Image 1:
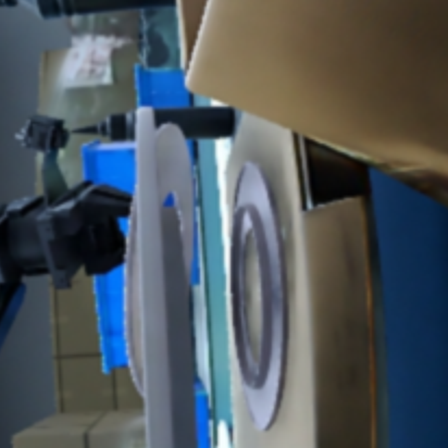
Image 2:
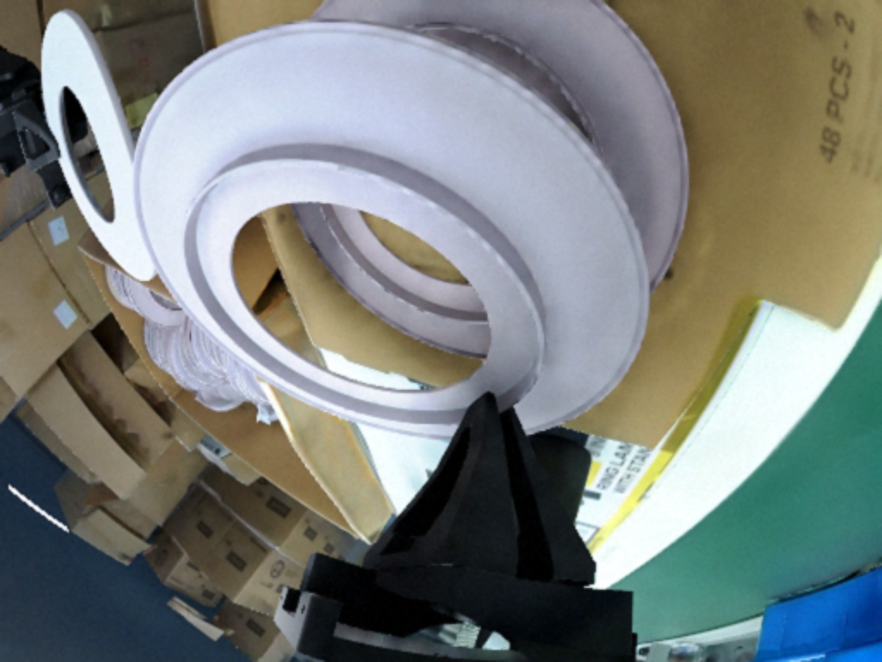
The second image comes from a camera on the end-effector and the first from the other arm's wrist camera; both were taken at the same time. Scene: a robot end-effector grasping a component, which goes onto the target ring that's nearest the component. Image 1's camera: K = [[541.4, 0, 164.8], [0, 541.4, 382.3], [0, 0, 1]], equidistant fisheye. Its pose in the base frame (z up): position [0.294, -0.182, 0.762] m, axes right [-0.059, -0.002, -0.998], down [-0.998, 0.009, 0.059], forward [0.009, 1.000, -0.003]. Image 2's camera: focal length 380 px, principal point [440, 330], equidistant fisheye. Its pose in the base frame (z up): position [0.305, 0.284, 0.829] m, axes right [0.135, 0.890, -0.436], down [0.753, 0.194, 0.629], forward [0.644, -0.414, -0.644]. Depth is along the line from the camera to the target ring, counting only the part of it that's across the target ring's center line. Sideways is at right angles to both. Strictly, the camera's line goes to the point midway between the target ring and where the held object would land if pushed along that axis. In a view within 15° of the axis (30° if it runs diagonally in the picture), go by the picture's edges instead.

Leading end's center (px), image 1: [170, 261]
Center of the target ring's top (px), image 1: [243, 296]
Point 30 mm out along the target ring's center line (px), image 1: [202, 298]
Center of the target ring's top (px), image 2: [431, 192]
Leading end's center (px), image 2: [352, 316]
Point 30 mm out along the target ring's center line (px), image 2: [392, 223]
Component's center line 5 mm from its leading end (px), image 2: [347, 326]
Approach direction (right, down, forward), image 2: [0.44, -0.63, 0.64]
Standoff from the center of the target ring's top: 52.5 mm
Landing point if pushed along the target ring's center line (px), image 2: [420, 246]
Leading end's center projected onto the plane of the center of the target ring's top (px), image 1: [242, 258]
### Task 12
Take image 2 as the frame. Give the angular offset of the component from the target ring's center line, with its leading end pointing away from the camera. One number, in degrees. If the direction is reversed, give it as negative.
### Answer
2
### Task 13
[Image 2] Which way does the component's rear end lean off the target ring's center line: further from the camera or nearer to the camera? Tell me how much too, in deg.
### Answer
2° nearer
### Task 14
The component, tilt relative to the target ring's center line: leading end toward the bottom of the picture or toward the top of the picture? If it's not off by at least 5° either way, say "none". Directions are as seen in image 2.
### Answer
Up
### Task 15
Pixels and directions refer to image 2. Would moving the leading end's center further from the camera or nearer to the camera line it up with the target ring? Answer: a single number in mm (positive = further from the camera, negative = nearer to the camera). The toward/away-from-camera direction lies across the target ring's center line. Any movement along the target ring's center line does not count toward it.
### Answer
-24.7
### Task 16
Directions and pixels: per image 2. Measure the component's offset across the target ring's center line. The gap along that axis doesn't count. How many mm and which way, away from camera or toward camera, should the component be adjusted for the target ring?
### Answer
24.7 mm toward the camera.
